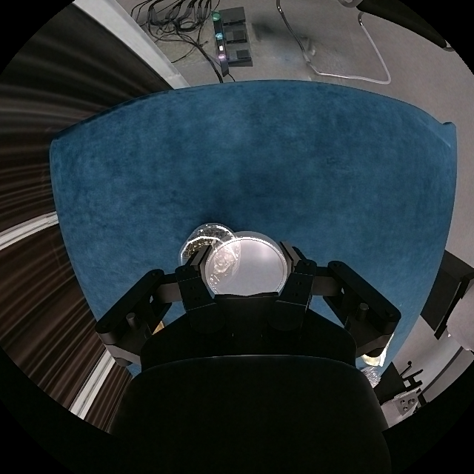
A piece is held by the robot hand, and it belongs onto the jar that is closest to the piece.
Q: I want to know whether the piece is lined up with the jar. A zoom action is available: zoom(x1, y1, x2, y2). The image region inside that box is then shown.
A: zoom(140, 120, 360, 340)
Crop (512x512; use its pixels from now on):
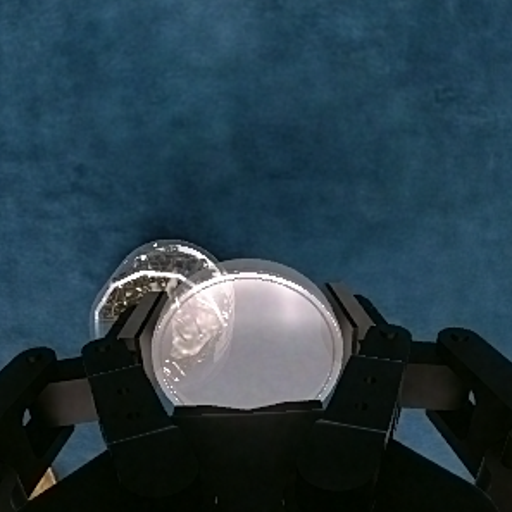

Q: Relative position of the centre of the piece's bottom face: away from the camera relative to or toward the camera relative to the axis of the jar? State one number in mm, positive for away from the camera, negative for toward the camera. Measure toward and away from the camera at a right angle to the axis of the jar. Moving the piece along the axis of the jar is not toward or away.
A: -15.6

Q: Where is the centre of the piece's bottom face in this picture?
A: (247, 345)

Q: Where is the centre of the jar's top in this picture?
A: (159, 334)

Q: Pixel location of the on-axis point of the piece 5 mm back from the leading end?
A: (247, 353)

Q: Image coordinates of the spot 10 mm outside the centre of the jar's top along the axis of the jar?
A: (154, 347)

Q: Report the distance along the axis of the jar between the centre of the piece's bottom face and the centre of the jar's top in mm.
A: 23.4 mm

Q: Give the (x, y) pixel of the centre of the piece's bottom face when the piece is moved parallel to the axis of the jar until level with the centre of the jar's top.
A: (247, 313)
